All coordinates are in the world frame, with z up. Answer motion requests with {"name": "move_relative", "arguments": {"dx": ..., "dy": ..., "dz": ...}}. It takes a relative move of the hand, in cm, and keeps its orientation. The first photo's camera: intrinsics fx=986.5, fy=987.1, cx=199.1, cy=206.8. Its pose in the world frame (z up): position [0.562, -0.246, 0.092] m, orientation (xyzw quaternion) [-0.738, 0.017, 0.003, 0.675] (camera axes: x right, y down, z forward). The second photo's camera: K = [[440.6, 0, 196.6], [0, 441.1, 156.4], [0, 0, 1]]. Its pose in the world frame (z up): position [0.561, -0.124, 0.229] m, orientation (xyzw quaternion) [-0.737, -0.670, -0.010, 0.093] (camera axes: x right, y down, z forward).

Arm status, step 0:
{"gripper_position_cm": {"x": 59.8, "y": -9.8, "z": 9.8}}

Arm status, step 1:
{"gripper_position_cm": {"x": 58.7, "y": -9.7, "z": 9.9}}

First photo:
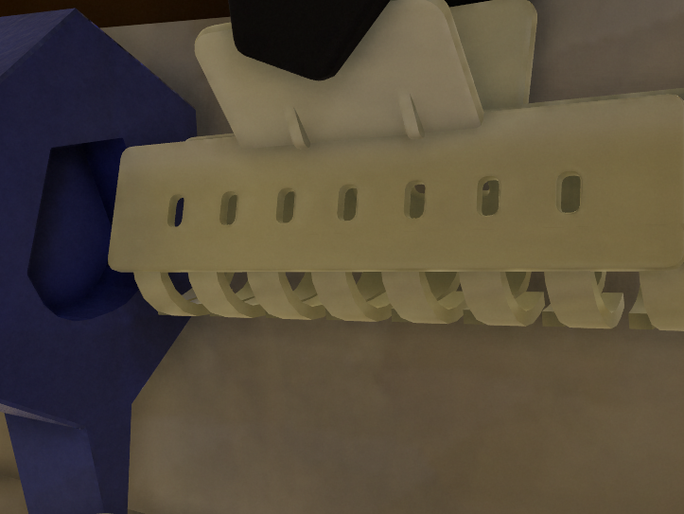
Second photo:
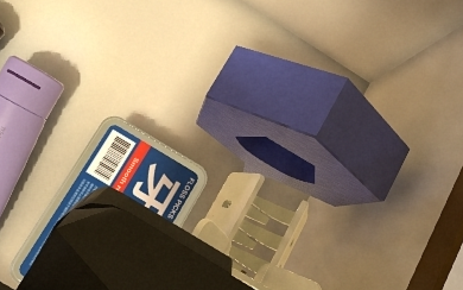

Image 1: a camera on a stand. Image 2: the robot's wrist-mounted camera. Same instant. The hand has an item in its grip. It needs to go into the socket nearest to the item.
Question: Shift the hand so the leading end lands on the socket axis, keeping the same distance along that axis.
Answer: {"name": "move_relative", "arguments": {"dx": -0.3, "dy": -0.3, "dz": -0.1}}
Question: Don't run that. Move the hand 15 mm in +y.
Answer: {"name": "move_relative", "arguments": {"dx": 0.0, "dy": 1.5, "dz": 0.0}}
